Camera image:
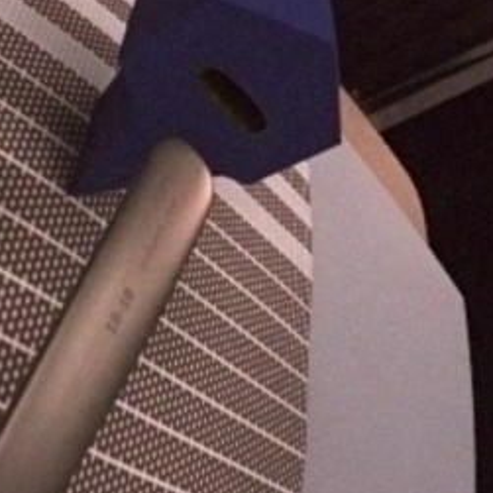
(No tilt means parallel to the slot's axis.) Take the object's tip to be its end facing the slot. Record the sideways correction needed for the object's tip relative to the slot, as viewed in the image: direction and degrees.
Left, 11°

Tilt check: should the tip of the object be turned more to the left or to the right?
left

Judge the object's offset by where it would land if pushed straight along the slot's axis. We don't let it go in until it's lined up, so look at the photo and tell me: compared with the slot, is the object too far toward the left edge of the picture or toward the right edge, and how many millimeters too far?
Toward the left edge, 5 mm

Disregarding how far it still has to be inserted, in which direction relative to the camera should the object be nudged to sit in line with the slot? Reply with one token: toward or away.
away

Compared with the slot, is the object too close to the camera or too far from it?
Too close

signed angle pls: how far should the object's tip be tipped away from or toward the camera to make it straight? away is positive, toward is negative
-5°

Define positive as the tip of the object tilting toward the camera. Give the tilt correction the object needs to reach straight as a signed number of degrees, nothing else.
5

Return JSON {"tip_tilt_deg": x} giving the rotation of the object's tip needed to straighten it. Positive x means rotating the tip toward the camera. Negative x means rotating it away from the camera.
{"tip_tilt_deg": 5}
